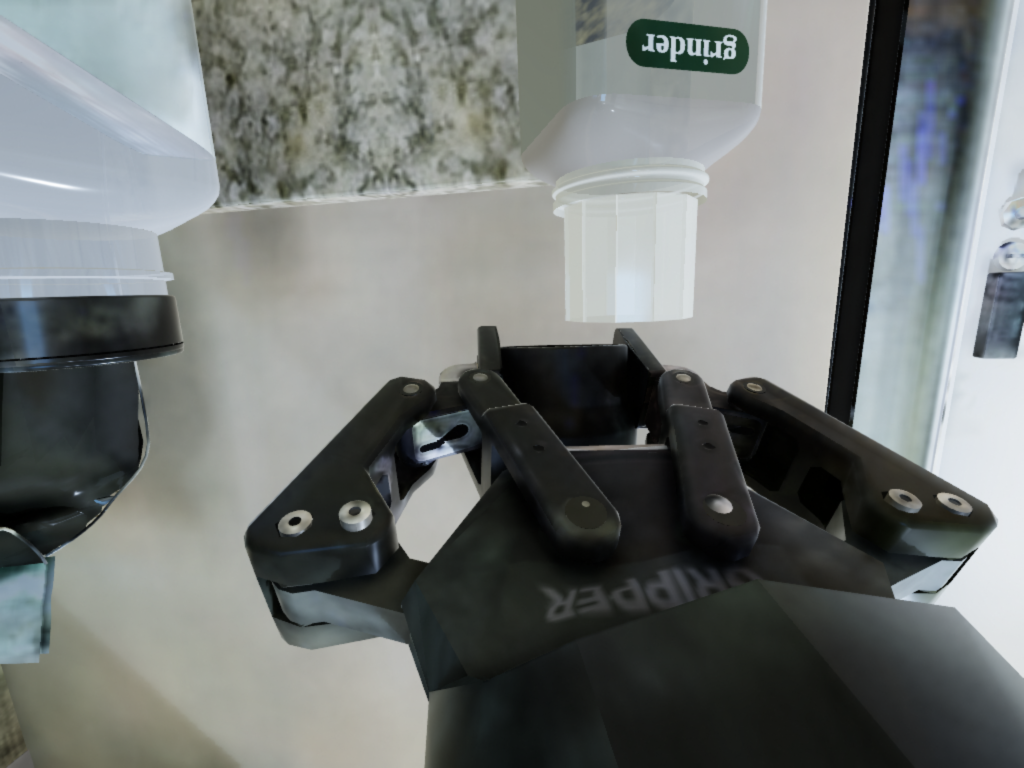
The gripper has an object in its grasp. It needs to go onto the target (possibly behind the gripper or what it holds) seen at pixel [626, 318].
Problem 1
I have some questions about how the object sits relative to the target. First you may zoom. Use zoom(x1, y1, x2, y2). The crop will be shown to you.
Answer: zoom(310, 210, 780, 680)
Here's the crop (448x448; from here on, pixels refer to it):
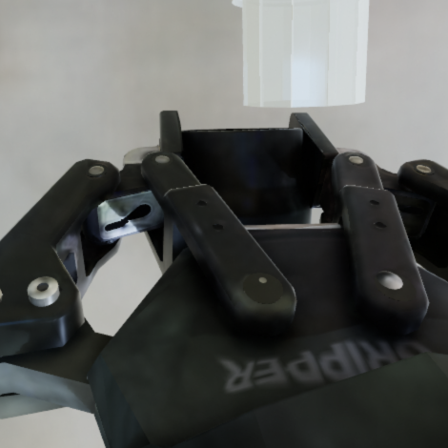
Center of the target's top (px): (301, 103)
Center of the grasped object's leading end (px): (237, 129)
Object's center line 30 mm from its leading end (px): (238, 208)
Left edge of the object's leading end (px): (175, 130)
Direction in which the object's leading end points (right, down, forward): [-0.03, -0.99, -0.10]
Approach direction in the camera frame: [-0.03, -0.98, -0.20]
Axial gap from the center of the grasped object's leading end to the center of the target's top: 9.1 mm
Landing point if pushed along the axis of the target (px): (237, 104)
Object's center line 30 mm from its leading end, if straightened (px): (238, 206)

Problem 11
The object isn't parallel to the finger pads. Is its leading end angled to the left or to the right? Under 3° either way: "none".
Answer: none

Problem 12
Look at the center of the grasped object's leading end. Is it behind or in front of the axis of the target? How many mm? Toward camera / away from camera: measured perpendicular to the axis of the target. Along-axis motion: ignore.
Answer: Hard to tell from this view: somewhere between 9.0 mm in front and 7.0 mm behind. A closer look or another angle would help.

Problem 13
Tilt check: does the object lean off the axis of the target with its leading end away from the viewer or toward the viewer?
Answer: Away

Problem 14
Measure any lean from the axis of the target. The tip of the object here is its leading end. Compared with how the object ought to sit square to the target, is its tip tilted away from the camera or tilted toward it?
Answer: Away from the camera

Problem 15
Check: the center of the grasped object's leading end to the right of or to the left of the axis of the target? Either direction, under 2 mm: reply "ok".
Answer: Left

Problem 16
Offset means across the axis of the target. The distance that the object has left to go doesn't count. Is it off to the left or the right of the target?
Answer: left

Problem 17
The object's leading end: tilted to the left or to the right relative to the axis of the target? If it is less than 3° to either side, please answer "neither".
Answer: neither
